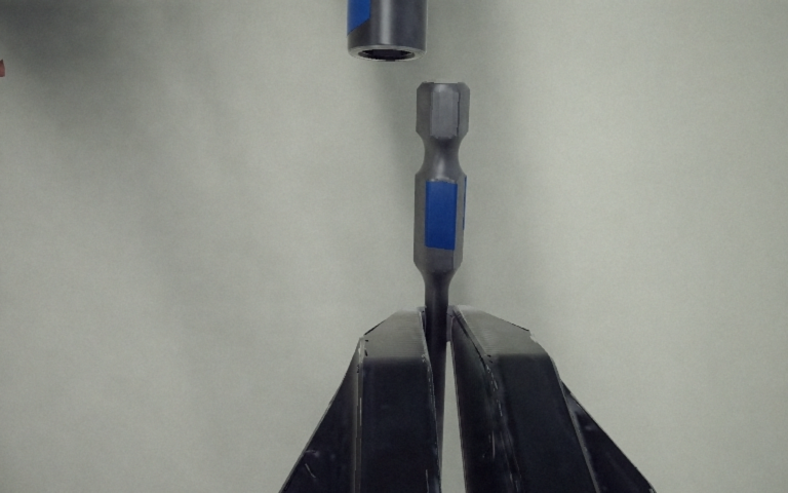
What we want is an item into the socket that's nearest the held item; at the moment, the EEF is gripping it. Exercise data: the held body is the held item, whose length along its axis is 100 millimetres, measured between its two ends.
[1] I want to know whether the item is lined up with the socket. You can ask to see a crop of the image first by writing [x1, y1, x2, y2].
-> [290, 0, 610, 320]
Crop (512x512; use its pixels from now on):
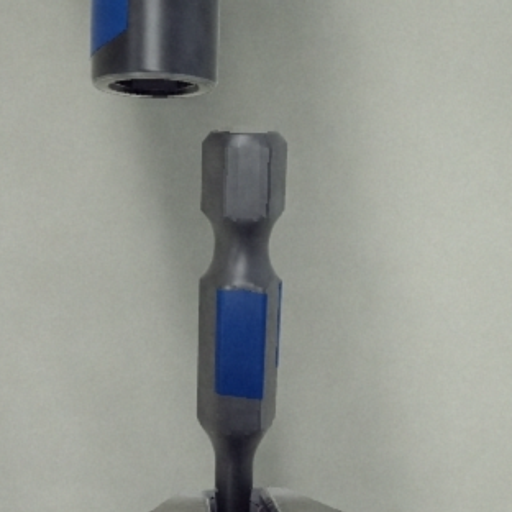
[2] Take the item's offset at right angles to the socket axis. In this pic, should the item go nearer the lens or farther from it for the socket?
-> Nearer
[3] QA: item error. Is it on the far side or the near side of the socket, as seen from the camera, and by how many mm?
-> Far side, 1.6 mm
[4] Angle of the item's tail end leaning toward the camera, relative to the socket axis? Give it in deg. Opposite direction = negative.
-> -15
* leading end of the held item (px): (245, 129)
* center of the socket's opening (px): (154, 87)
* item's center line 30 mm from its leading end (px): (234, 463)
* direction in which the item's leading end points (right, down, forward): [0.01, -0.94, -0.34]
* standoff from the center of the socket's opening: 2.9 mm
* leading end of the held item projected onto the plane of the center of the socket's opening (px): (246, 93)
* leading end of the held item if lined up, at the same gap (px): (153, 124)
